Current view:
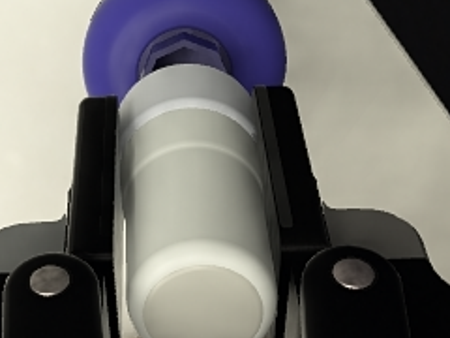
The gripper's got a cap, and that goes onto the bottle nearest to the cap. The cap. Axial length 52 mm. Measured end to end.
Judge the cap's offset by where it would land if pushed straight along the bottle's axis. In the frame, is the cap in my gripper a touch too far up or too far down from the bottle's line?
up
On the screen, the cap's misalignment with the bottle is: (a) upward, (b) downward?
(a) upward
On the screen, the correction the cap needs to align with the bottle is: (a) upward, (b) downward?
(b) downward
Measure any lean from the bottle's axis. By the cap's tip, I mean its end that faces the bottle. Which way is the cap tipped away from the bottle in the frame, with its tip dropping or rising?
rising
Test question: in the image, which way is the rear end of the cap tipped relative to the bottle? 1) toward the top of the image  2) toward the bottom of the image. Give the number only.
2
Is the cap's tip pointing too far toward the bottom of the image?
No
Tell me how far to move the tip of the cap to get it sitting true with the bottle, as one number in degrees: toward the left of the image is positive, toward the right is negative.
-2°
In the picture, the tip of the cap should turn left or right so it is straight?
right
